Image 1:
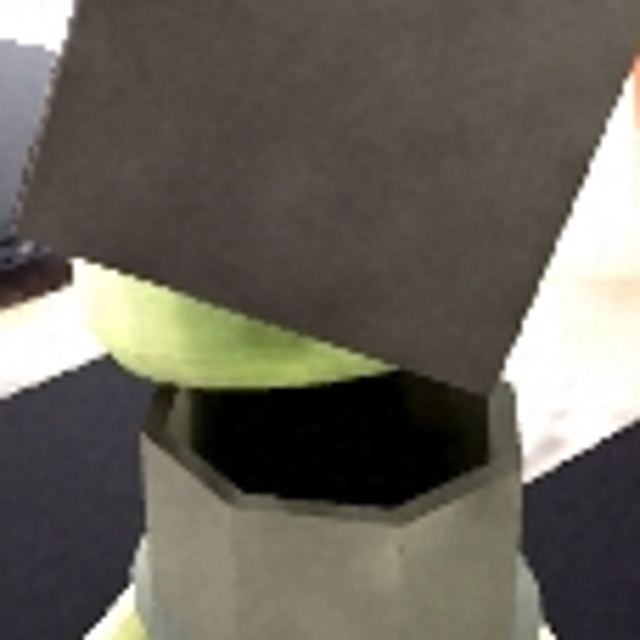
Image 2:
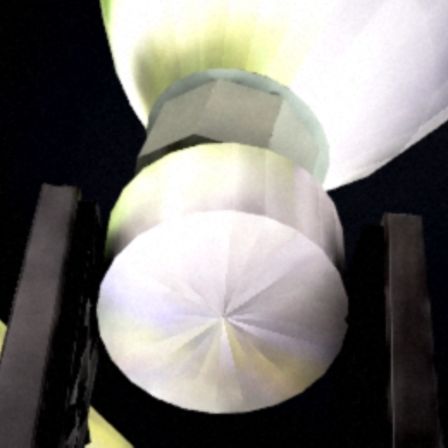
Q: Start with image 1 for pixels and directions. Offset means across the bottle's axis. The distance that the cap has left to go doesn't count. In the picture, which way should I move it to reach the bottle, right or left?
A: right
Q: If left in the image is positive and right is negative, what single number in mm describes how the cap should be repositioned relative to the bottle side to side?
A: -0.9 mm
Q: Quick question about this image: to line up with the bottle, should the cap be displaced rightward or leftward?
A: It should be displaced rightward.
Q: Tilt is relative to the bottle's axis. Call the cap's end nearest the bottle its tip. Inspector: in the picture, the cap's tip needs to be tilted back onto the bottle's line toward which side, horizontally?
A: Left
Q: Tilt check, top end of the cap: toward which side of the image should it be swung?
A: Right
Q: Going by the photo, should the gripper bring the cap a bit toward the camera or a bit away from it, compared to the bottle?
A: A bit toward the camera, 2.8 mm.
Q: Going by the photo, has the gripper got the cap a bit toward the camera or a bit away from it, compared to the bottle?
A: A bit away from the camera, 2.8 mm.
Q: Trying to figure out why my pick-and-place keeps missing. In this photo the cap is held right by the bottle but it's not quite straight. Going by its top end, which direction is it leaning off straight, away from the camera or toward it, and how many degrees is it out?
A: Away from the camera, 11°
